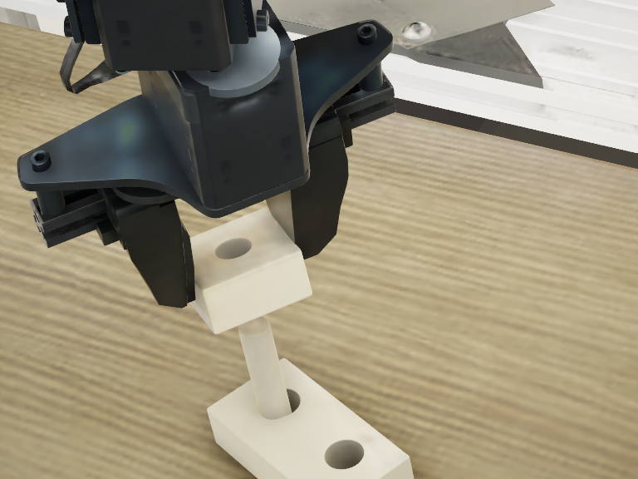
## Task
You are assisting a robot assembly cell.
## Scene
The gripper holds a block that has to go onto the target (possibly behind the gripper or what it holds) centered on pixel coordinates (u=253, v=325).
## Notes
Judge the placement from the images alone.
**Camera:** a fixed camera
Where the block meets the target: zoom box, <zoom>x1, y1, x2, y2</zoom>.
<zoom>120, 170, 360, 410</zoom>
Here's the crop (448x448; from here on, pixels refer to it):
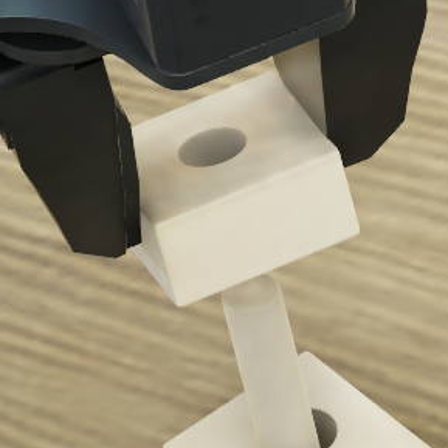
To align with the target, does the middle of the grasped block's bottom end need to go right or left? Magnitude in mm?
Left, 0.4 mm
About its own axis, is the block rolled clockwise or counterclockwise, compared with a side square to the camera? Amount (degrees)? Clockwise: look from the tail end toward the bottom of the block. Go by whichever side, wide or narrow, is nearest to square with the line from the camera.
Counterclockwise, 12°
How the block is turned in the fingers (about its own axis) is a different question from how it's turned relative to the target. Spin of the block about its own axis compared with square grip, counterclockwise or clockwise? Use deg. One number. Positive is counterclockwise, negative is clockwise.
+1
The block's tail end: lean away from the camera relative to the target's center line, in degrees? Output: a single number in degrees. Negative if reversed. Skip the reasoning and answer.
+11
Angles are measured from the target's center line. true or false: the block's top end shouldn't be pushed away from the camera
true
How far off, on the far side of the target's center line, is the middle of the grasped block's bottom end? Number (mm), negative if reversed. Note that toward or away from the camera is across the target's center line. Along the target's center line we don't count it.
-3.9
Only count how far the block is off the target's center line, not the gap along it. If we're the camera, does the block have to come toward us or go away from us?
away from us
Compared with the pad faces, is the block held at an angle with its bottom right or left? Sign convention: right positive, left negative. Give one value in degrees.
0
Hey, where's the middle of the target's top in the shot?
(249, 291)
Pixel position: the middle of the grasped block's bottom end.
(237, 230)
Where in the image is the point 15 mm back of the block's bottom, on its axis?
(213, 146)
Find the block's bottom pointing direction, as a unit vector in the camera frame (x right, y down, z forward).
[0.22, 0.83, 0.51]
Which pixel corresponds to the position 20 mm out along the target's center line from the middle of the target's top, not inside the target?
(225, 195)
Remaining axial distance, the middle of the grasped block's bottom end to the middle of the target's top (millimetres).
16.2 mm
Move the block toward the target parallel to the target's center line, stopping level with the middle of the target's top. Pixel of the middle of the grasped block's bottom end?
(256, 307)
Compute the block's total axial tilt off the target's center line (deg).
11°
